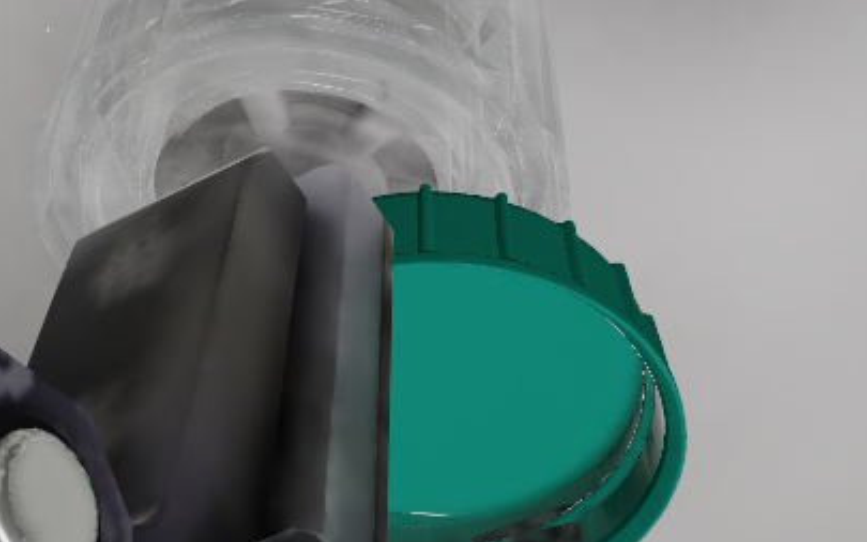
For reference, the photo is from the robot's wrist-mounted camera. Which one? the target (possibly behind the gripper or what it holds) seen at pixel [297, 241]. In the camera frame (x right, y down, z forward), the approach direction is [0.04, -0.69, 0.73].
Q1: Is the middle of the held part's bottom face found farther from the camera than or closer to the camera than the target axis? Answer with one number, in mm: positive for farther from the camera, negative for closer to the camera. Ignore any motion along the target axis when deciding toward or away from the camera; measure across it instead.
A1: 9.5
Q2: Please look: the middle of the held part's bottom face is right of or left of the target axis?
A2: right
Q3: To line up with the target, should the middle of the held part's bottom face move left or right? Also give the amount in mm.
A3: left, 11.9 mm
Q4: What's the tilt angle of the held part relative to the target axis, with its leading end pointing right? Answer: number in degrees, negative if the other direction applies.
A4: 0
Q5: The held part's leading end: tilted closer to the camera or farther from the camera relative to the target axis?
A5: farther
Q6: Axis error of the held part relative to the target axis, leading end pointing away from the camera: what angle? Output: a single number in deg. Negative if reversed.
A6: 10
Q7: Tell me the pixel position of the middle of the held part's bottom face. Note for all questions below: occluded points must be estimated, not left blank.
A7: [427, 362]
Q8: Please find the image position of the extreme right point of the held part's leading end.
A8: [651, 374]
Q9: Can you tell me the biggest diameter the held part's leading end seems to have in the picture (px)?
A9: 447 px
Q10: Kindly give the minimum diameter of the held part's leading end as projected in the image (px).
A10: 339 px
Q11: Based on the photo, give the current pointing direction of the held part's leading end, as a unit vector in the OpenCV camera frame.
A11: [0.03, -0.55, 0.84]
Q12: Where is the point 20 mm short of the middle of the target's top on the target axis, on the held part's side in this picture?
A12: [275, 436]
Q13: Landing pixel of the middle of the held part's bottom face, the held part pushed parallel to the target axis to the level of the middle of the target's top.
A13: [427, 320]
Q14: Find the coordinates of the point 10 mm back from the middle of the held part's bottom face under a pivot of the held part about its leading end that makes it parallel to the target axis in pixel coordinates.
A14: [427, 458]
